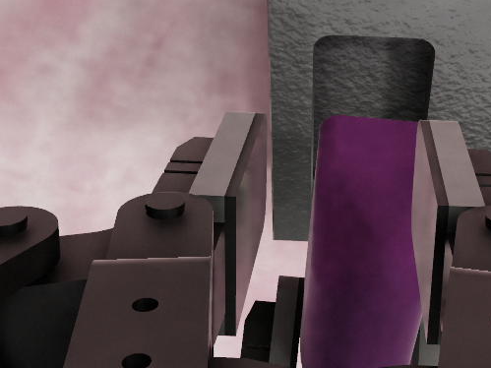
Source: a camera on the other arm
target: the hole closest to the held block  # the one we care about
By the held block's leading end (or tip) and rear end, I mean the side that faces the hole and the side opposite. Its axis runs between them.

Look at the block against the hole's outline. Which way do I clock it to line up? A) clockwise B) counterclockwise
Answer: B
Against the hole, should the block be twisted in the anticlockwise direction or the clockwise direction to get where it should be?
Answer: anticlockwise
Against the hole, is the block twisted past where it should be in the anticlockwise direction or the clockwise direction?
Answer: clockwise
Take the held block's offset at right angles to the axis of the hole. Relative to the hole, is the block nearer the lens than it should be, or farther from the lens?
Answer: Farther
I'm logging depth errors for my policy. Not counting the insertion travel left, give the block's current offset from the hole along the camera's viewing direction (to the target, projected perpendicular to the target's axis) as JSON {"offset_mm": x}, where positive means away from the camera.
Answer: {"offset_mm": 1.8}
